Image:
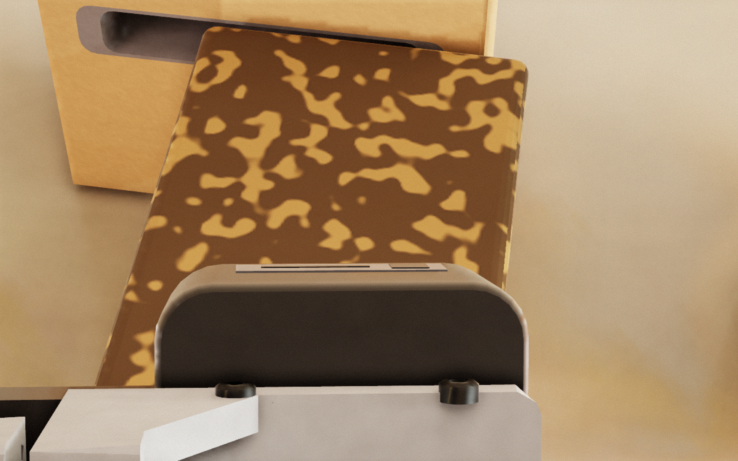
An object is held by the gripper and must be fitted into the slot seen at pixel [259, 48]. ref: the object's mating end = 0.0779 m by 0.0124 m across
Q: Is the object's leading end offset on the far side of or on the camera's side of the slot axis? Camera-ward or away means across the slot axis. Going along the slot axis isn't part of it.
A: Camera's side

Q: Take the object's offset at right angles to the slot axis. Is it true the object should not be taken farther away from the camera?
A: No

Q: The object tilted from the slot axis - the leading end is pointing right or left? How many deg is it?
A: Left, 1°

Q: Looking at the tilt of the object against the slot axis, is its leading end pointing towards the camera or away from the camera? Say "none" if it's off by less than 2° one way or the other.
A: none

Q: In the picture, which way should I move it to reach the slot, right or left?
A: left

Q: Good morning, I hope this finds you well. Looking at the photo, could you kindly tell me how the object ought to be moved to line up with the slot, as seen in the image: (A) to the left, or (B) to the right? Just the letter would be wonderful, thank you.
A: A
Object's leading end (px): [366, 54]
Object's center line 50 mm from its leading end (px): [332, 211]
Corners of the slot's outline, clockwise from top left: [97, 9], [421, 44], [420, 86], [104, 51]
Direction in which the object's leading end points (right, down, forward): [0.14, -0.75, 0.64]
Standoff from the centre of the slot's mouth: 4.6 mm
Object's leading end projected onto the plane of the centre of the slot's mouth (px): [369, 42]
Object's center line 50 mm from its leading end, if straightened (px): [330, 209]
